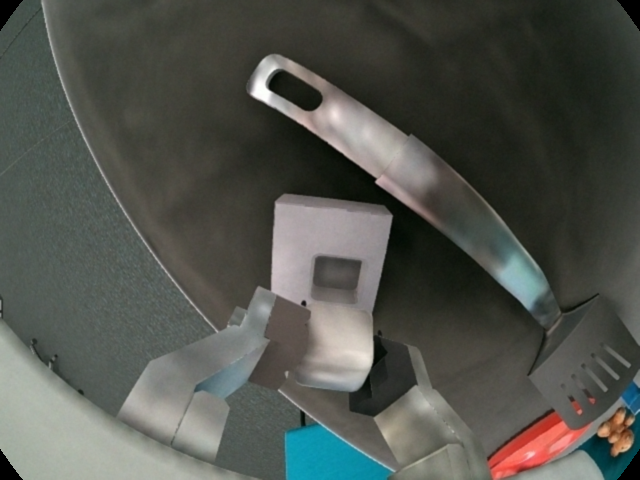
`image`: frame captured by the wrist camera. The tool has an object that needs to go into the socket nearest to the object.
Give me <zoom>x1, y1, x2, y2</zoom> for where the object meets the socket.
<zoom>220, 220, 420, 420</zoom>
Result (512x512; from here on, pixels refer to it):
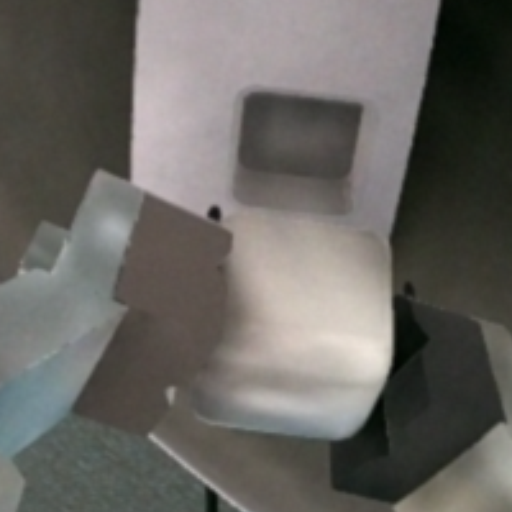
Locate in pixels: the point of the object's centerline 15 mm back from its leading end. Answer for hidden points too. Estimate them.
[283, 378]
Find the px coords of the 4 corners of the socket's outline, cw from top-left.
[241, 88], [376, 104], [354, 217], [229, 203]
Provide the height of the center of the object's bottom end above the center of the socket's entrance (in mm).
25.4 mm
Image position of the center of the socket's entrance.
[300, 156]
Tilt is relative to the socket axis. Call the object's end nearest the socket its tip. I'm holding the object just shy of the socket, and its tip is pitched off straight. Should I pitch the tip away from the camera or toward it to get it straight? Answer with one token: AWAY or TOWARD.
AWAY
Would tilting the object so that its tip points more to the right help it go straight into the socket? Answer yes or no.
no
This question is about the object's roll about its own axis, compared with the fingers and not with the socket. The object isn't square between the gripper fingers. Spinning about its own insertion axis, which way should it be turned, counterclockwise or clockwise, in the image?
clockwise
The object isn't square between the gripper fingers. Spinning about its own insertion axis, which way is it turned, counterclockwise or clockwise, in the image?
counterclockwise
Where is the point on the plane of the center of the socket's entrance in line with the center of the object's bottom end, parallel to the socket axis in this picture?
[297, 154]
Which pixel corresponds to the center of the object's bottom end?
[296, 261]
